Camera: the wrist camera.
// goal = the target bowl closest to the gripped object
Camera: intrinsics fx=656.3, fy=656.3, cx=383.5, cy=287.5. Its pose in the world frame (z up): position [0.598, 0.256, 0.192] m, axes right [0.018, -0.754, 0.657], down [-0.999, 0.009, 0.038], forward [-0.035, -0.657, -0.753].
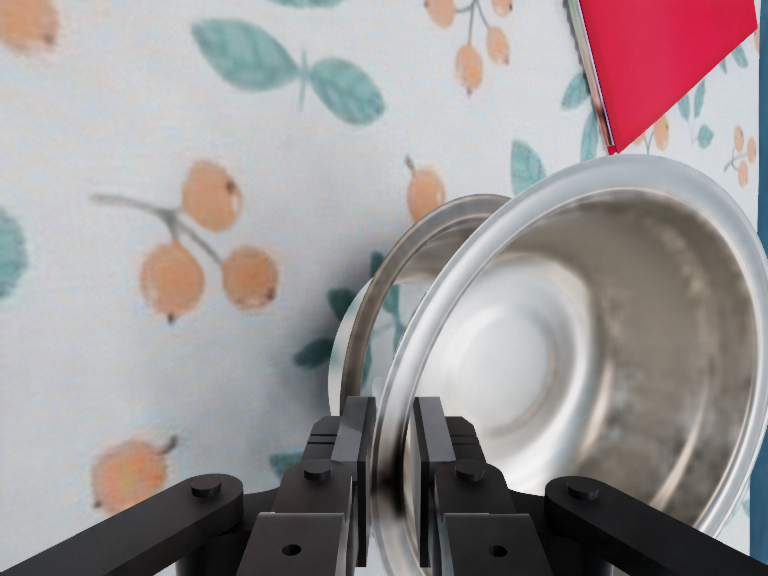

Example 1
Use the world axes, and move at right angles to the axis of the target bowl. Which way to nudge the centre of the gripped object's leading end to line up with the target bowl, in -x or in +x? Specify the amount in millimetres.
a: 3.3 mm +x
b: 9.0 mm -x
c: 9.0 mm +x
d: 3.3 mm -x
b
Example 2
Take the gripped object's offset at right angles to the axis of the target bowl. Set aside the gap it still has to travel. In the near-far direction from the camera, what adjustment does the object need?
Move it farther from the camera.
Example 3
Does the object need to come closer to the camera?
No.
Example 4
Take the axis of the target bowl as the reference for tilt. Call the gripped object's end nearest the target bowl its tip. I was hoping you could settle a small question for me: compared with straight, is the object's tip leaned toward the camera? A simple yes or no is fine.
No
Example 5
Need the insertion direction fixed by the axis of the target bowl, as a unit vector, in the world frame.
[0.00, 0.00, -1.00]
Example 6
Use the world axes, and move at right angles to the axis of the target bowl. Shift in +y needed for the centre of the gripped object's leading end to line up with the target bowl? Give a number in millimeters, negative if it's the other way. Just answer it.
-18.6
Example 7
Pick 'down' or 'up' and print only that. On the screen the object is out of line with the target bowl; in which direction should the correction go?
down
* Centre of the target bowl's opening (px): (490, 384)
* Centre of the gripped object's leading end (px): (500, 371)
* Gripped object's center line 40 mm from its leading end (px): (595, 419)
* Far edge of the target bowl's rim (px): (582, 400)
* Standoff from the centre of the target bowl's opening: 19.1 mm
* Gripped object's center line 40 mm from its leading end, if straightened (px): (621, 391)
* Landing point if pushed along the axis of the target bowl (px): (455, 363)
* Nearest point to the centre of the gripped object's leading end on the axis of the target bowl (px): (536, 393)
